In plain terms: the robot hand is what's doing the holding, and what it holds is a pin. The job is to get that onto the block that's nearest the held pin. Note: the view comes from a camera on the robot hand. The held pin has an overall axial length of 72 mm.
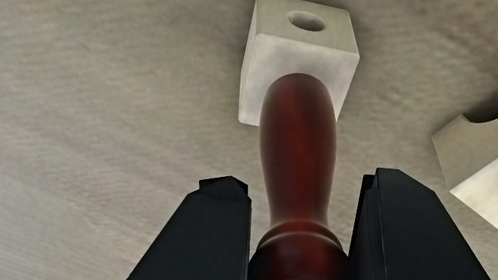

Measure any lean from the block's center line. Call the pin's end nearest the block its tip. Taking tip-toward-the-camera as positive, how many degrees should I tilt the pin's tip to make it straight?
4.3 degrees
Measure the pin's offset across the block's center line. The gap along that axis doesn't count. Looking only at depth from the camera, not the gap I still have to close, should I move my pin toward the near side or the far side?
Toward the far side.
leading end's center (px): (297, 102)
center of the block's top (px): (296, 92)
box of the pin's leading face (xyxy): [263, 71, 331, 130]
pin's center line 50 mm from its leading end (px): (299, 228)
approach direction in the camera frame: [0.03, -0.65, 0.76]
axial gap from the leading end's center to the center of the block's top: 8.3 mm
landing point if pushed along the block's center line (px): (297, 85)
